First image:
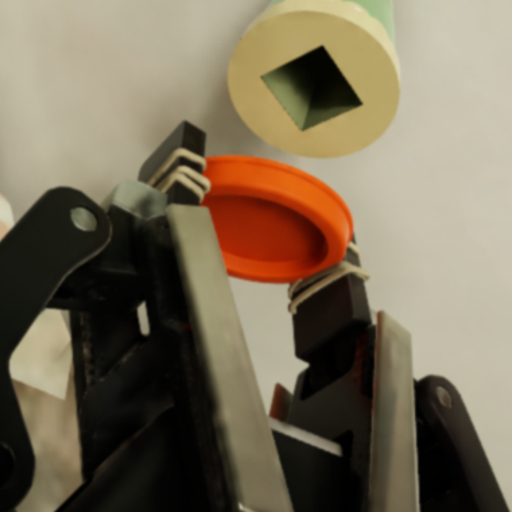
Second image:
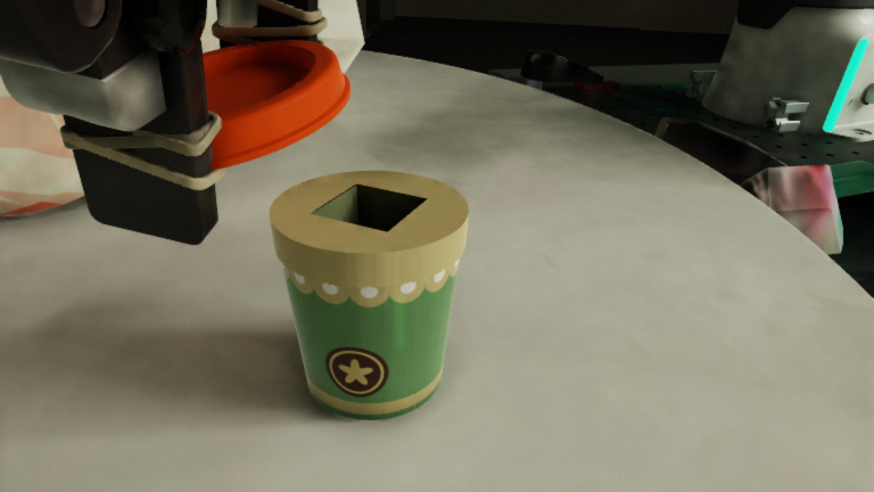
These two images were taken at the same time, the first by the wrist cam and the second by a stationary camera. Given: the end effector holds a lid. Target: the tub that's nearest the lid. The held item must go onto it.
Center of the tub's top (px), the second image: (370, 205)
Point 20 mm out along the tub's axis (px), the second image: (368, 122)
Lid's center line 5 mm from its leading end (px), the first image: (253, 231)
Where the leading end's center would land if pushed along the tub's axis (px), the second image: (244, 211)
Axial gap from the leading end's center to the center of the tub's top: 22.4 mm
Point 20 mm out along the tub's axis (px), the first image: (298, 134)
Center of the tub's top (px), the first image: (311, 90)
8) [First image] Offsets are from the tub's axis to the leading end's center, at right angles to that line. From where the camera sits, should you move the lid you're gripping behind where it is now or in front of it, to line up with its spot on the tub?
In front
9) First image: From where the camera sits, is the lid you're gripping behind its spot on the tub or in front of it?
Behind
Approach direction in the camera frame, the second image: [-0.03, 0.88, 0.47]
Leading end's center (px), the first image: (256, 215)
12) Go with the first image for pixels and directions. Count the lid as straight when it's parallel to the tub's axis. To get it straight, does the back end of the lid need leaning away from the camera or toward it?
Toward the camera
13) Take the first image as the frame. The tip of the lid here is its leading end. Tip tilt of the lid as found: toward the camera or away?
As found, the tip is tilted 12° toward the camera.
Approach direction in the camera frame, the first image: [0.21, -0.59, 0.78]
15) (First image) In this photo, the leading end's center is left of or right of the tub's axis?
Left
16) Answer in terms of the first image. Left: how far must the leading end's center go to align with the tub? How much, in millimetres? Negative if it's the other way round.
-3.7
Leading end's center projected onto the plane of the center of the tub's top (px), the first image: (274, 162)
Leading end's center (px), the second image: (230, 114)
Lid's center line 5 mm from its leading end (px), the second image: (222, 92)
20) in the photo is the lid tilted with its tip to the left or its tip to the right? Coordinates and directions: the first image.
left
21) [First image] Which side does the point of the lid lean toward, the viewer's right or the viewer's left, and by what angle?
The viewer's left, 5°
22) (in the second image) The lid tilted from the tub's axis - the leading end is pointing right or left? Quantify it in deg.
Right, 12 degrees
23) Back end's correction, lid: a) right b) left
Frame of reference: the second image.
a
